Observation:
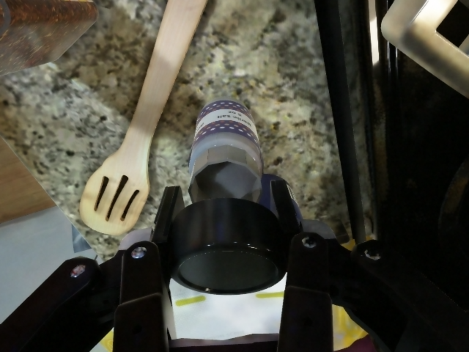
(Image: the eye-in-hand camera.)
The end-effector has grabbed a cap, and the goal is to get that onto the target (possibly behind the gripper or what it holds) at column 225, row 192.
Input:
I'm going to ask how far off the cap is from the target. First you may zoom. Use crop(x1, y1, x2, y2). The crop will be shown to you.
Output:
crop(110, 80, 330, 300)
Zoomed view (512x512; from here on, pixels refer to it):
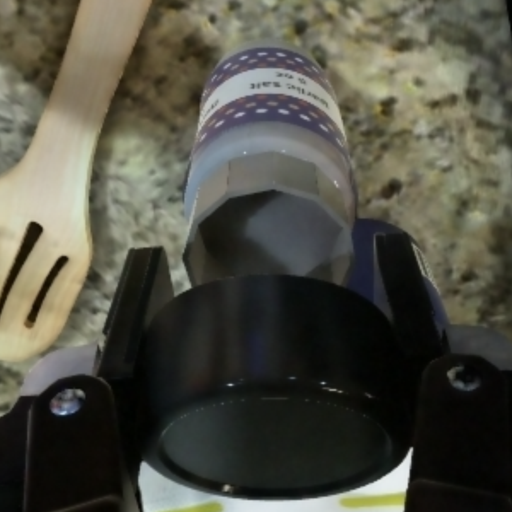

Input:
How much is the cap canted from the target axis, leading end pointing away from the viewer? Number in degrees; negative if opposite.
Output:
-17

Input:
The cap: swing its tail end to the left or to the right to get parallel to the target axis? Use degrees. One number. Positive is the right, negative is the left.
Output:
-1

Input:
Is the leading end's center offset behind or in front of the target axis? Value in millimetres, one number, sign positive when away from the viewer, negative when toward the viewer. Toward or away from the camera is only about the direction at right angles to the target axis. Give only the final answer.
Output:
-2.3

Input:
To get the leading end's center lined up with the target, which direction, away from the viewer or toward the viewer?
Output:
away
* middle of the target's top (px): [269, 261]
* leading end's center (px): [270, 343]
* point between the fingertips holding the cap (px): [271, 272]
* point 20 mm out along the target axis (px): [269, 316]
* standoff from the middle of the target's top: 30.7 mm
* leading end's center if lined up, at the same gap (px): [269, 353]
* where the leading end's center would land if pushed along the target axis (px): [269, 252]
